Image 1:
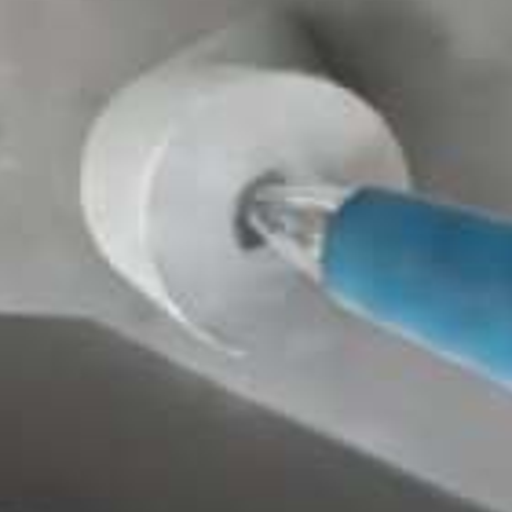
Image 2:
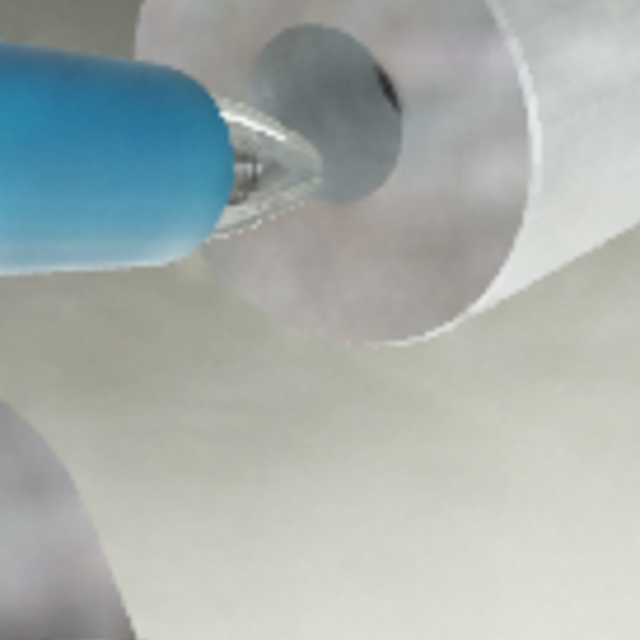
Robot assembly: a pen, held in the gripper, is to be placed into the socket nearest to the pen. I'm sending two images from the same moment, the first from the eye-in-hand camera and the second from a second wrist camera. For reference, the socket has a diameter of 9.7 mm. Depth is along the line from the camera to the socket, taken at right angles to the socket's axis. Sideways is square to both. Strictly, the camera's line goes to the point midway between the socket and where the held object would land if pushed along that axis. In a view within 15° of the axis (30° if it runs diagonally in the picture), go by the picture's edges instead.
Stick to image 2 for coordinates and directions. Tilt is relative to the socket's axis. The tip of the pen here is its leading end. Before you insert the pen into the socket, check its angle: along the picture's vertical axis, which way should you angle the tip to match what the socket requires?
Up
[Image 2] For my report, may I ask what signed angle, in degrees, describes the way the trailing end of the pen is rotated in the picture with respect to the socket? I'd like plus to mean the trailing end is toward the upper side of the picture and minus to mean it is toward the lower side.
+13°
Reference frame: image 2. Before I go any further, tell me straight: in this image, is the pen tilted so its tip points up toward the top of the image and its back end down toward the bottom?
No
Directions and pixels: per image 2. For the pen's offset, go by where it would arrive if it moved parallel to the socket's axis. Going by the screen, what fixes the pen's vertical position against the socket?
Bring it higher
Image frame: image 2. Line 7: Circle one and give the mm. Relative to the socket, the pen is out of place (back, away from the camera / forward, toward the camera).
Back, away from the camera, 1.9 mm
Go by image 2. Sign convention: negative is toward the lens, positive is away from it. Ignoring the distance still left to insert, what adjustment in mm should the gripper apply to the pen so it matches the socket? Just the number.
-1.9
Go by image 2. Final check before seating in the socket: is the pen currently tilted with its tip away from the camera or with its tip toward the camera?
It is tilted with its tip 11° away from the camera.
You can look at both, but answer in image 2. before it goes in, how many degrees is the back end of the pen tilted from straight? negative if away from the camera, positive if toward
+11°
